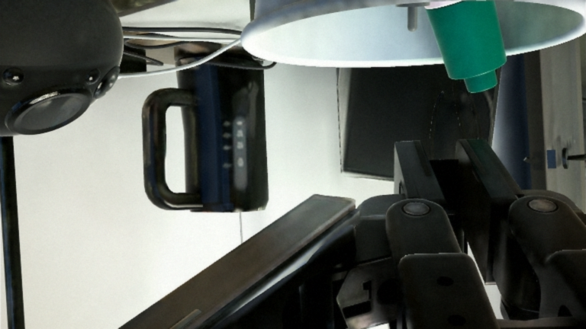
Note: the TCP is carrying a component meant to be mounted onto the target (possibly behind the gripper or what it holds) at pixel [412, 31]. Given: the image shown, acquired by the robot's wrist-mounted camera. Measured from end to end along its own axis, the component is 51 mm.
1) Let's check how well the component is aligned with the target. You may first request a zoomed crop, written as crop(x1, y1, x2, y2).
crop(320, 10, 520, 210)
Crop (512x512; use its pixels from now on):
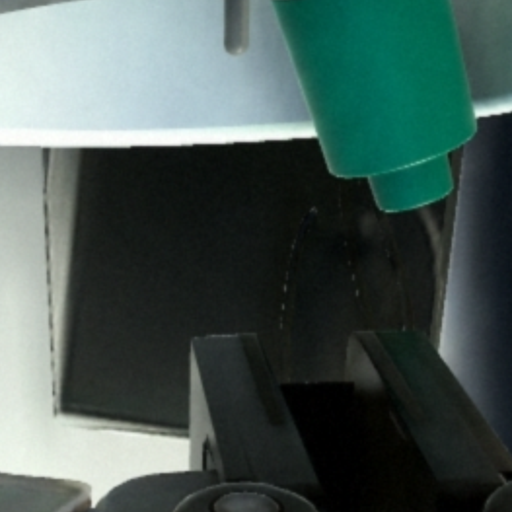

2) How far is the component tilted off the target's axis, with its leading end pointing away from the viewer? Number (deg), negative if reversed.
3

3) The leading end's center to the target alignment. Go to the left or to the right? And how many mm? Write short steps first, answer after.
Leading end at [300, 385], target at [237, 54]
Gap along the axis ≈ 34.9 mm
Pushed straight on, it lands at [284, 50]
Its miss has a component of 47.4 px to the right
Scale that way ≈ 9.81 px/mm
Offset = 47.4 / 9.81 = 4.8 mm
Answer: left, 4.8 mm

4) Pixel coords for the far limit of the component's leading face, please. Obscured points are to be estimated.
[299, 387]

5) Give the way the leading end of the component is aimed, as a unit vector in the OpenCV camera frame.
[-0.03, -1.00, 0.04]
